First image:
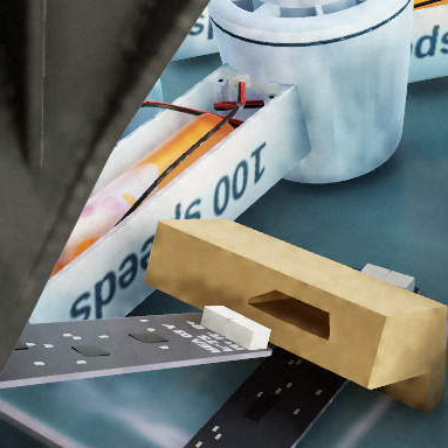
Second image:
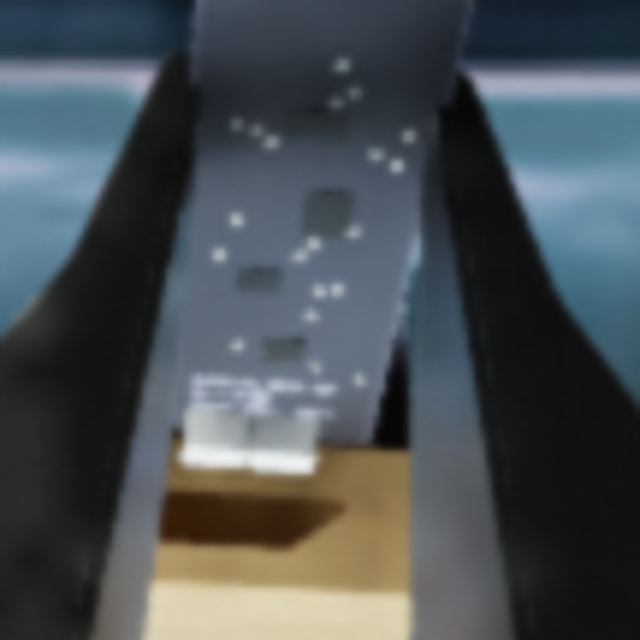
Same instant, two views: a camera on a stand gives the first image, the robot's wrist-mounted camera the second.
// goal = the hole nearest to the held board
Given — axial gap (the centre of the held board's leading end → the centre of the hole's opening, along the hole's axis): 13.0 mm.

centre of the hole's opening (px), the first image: [289, 309]
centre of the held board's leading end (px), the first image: [238, 324]
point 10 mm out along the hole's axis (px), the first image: [261, 314]
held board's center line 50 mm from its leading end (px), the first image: [32, 341]
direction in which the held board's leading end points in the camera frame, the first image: [0.67, 0.06, 0.74]
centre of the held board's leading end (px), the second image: [269, 450]
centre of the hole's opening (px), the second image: [247, 520]
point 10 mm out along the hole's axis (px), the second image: [243, 487]
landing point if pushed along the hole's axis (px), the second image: [273, 494]
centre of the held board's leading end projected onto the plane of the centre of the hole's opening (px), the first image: [276, 318]
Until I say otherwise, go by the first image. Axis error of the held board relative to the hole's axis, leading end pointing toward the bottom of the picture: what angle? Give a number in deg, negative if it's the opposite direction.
+3
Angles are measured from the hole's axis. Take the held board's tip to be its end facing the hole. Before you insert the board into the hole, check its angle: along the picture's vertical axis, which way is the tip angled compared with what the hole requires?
Down
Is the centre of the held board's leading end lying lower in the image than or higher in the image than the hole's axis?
lower
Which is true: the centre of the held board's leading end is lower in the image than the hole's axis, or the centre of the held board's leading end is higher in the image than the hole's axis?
lower
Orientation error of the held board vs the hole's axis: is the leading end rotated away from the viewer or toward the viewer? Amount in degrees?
toward, 4°
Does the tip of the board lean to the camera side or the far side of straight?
It leans to the camera side, by 4°.
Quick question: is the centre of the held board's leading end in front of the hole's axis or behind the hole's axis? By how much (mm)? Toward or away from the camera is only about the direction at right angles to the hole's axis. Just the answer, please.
behind, 4 mm
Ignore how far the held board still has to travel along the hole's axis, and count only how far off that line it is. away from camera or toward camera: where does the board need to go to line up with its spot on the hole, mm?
toward camera, 4 mm
